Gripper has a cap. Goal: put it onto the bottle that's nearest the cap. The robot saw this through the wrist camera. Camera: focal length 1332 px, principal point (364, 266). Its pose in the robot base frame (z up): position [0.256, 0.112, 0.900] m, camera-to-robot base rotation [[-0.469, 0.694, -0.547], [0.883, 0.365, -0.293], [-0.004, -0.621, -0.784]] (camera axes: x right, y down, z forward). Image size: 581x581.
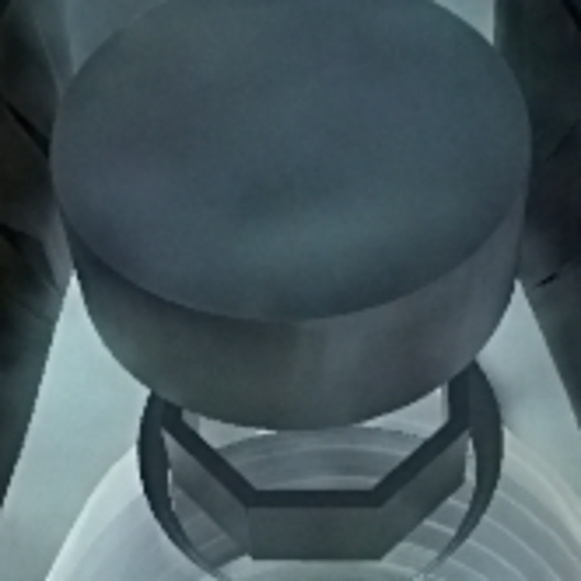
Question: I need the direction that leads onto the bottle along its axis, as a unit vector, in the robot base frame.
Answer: [0.00, 0.00, -1.00]

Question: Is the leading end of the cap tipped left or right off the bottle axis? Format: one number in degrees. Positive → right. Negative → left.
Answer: 0

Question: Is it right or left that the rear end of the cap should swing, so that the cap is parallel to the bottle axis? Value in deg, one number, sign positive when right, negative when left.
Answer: 0

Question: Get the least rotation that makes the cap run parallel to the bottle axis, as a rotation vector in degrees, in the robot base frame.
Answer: [0, -1, 0]

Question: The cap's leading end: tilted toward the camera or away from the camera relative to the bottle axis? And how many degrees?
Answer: Away, 1 degree

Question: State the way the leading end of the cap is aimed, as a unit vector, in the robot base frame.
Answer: [-0.01, 0.00, -1.00]

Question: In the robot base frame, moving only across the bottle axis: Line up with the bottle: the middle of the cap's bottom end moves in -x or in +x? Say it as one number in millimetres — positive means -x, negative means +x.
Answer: -1.3

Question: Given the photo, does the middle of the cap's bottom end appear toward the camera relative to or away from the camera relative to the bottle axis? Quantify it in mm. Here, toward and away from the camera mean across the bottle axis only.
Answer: Away, 1.9 mm

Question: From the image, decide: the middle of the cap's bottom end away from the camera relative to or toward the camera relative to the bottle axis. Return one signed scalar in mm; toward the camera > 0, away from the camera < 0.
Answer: -1.9
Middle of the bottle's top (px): (316, 373)
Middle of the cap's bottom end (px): (299, 244)
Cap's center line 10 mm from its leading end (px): (291, 136)
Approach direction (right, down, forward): [0.00, 0.62, 0.78]
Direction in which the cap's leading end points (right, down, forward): [0.01, 0.61, 0.79]
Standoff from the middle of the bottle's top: 12.0 mm
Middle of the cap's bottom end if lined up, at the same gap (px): (310, 267)
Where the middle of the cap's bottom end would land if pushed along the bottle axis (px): (306, 352)
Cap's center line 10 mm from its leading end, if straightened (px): (292, 134)
